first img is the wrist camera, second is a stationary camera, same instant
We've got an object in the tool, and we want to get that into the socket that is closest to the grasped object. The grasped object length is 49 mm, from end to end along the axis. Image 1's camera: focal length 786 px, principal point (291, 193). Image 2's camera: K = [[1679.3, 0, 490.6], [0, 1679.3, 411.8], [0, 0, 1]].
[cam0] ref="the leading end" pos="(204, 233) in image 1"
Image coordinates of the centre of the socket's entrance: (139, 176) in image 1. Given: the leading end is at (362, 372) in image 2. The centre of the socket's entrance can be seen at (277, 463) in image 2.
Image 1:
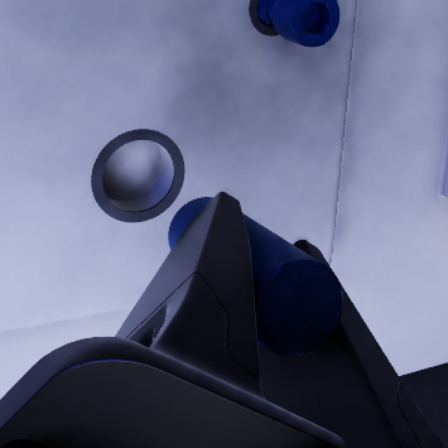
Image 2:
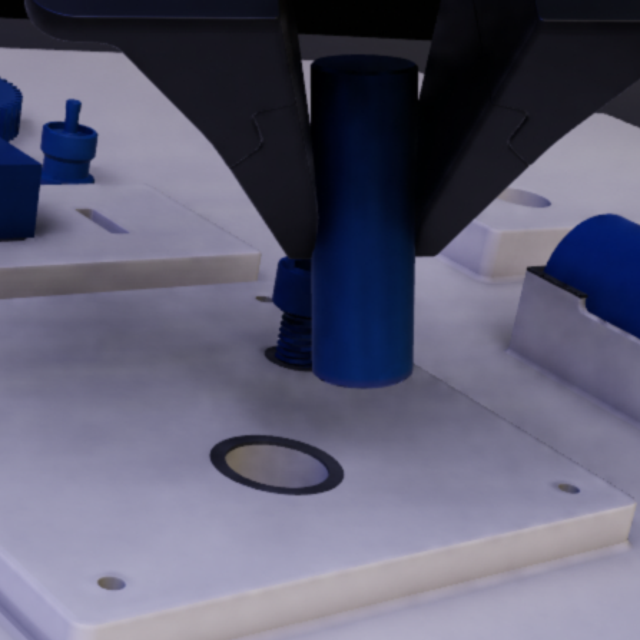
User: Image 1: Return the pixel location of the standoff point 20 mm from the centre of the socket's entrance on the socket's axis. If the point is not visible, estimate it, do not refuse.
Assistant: (173, 205)
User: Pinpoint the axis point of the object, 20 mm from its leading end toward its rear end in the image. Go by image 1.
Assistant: (236, 258)
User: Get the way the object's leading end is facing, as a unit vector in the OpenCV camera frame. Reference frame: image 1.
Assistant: [-0.41, -0.20, 0.89]
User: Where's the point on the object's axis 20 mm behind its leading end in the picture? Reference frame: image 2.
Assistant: (363, 251)
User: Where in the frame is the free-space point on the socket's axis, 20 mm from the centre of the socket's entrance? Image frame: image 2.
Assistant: (297, 351)
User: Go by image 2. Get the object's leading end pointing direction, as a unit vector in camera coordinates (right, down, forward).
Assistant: [-0.03, 0.93, 0.36]
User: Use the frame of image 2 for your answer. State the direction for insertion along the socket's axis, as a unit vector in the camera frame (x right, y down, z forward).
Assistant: [-0.21, 0.91, 0.37]
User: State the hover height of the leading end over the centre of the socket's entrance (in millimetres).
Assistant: 18.8
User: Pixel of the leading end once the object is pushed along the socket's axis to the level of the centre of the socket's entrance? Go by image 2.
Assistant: (342, 477)
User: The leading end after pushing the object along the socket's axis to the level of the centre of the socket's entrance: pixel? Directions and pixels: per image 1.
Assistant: (170, 204)
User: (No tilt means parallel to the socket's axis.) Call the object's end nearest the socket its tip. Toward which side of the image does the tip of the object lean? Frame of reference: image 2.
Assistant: Right
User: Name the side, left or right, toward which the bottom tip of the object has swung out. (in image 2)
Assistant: right
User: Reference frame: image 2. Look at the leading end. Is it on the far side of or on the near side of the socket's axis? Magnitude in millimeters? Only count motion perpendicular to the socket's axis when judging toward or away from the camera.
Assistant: 0.7 mm to the near side
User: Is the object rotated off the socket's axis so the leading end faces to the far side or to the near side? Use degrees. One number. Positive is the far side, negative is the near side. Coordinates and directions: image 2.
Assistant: -1
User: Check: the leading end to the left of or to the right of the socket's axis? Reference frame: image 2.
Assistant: right
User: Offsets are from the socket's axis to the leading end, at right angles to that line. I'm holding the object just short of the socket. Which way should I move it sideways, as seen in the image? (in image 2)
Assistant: Left.
